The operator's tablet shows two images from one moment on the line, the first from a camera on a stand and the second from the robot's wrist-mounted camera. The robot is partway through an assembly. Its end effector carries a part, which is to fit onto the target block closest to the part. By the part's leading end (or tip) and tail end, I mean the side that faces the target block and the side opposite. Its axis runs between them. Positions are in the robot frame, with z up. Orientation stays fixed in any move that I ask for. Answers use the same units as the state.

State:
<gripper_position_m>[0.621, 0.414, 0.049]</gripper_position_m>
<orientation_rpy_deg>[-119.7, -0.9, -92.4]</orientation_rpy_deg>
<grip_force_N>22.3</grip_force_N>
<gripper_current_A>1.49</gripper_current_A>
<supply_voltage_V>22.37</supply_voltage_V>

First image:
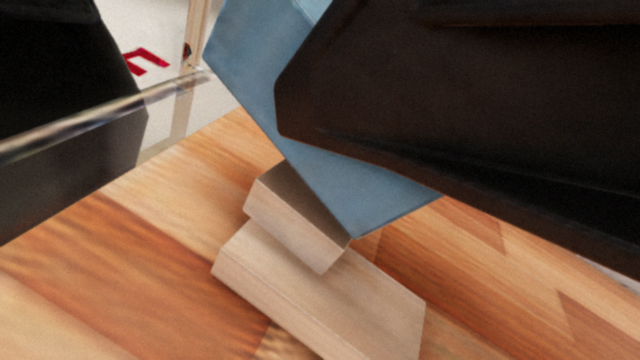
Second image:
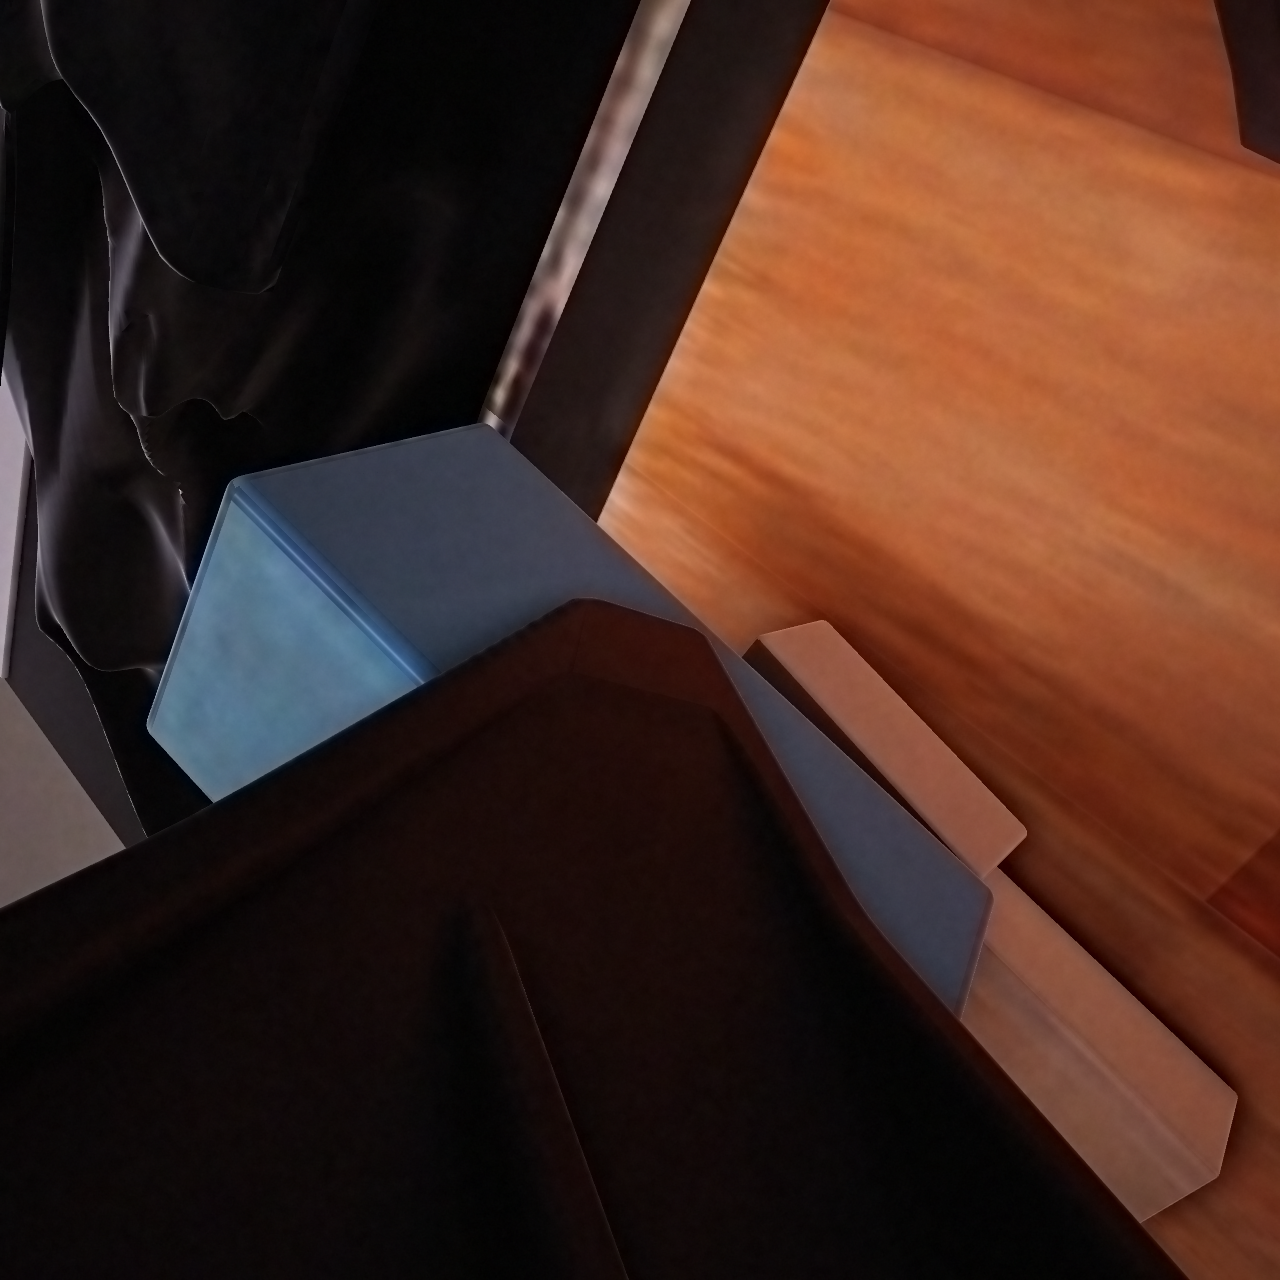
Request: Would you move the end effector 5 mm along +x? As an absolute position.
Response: [0.626, 0.414, 0.049]
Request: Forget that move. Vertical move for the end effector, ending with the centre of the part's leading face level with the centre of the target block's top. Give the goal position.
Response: [0.621, 0.414, 0.040]
